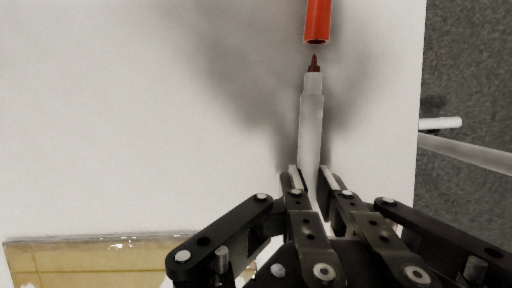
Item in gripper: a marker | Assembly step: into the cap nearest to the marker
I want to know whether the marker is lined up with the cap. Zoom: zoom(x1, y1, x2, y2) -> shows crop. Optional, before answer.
zoom(270, 20, 370, 120)
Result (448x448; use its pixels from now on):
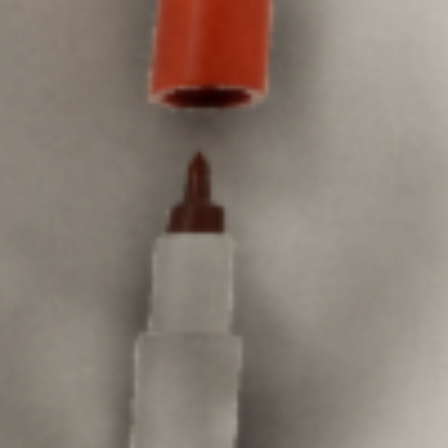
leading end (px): [199, 150]
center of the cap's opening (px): [206, 98]
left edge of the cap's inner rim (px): [162, 98]
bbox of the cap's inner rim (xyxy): [162, 88, 250, 107]
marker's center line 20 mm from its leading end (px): [191, 293]
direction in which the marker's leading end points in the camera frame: [0.02, -0.99, -0.17]
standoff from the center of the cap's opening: 7.0 mm
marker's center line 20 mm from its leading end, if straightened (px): [187, 294]
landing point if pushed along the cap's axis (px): [204, 98]

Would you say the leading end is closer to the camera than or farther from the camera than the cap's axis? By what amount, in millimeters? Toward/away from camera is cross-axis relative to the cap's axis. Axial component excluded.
Unclear from this view: probably between 6.0 mm closer and 6.0 mm farther. A closer look or another angle would help.

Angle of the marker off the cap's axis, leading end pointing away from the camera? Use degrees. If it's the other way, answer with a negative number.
1.4
